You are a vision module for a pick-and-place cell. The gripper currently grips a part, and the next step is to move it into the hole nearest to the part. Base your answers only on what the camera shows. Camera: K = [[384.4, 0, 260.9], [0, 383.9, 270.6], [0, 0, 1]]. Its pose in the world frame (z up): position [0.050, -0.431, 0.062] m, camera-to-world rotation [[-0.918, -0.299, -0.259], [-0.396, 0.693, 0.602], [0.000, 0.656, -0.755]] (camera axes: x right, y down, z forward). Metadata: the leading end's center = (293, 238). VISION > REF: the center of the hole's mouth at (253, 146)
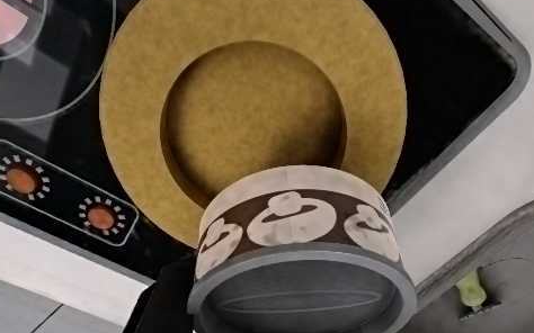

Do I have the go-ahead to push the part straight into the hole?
No. Swing the part's tail end 14.2 degrees toward the viewer, pivoting on its leading end. Move the part 12.3 mm to the left and 22.6 mm toward the viewer. Then slide it straight in.
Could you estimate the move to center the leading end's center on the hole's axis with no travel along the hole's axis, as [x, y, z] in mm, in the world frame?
[21.2, -14.7, 0.0]
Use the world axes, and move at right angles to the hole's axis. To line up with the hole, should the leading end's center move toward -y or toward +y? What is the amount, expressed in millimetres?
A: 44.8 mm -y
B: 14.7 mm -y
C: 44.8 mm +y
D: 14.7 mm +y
B
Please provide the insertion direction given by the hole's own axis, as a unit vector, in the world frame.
[0.00, 0.00, -1.00]
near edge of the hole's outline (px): (245, 40)
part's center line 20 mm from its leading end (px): (297, 288)
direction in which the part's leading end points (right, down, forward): [-0.01, -0.82, 0.57]
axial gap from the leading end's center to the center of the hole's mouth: 24.9 mm
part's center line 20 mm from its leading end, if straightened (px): (297, 278)
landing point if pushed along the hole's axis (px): (289, 200)
